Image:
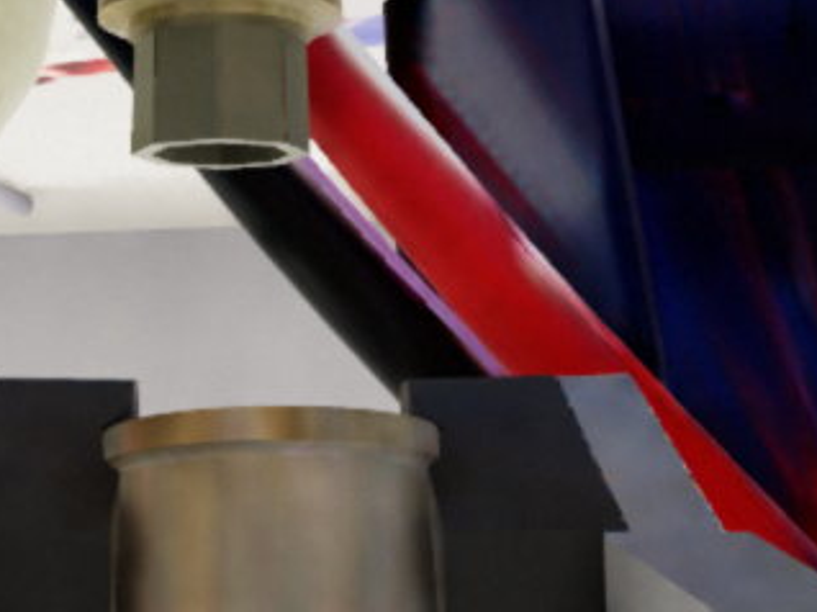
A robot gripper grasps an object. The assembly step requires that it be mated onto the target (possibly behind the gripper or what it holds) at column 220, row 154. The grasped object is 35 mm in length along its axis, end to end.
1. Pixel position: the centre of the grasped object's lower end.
(270, 435)

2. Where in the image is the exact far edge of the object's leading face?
(268, 460)

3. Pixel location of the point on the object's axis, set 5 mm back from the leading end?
(273, 542)

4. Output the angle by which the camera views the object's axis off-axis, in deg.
82 deg

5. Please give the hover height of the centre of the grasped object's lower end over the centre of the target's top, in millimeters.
17.5 mm

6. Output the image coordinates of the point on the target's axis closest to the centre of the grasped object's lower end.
(220, 429)

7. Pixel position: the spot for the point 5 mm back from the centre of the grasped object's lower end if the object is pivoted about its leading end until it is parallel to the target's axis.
(272, 542)

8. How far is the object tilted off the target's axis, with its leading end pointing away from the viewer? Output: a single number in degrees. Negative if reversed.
9

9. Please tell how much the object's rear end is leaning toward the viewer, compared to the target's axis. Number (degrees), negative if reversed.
9

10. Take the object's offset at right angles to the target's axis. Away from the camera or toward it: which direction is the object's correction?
Away from the camera.

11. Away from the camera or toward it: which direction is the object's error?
Toward the camera.
